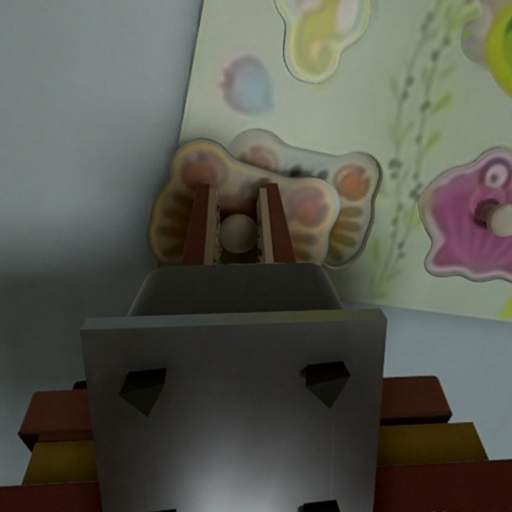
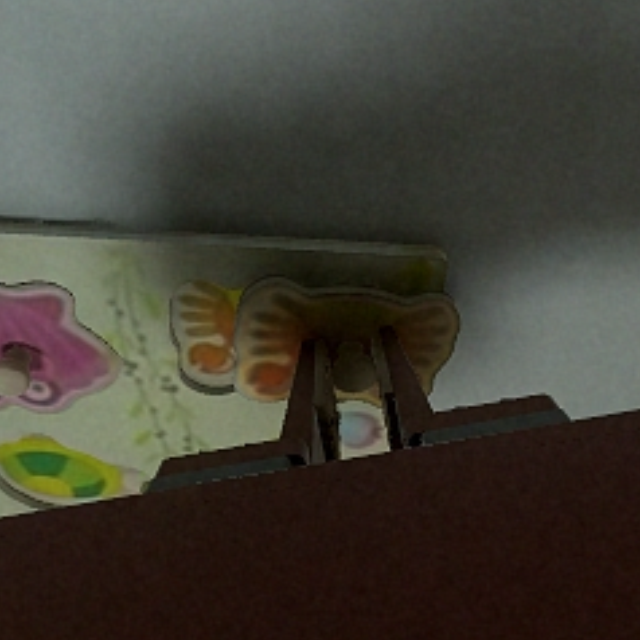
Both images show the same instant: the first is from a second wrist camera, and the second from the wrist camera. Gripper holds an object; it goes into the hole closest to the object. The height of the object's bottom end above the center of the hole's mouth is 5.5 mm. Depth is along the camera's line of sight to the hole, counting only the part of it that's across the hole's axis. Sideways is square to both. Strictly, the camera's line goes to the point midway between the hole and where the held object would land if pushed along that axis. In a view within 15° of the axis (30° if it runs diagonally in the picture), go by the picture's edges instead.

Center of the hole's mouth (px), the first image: (298, 202)
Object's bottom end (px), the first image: (244, 220)
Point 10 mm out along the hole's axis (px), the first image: (305, 210)
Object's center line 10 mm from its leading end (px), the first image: (245, 229)
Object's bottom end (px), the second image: (342, 343)
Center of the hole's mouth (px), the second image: (275, 346)
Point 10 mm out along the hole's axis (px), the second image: (272, 372)
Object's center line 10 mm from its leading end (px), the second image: (346, 370)
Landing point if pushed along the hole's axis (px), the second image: (342, 329)
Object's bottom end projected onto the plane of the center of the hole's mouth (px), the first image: (242, 215)

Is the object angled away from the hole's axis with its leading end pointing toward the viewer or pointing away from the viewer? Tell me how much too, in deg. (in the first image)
Away, 4°

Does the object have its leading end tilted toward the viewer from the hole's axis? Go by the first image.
No

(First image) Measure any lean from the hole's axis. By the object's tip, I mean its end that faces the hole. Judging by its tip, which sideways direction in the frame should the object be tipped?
Left

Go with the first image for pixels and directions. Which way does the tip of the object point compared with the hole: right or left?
Right

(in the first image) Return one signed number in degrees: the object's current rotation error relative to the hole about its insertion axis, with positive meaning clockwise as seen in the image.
6

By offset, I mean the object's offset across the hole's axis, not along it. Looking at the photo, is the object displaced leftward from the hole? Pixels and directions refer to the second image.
No
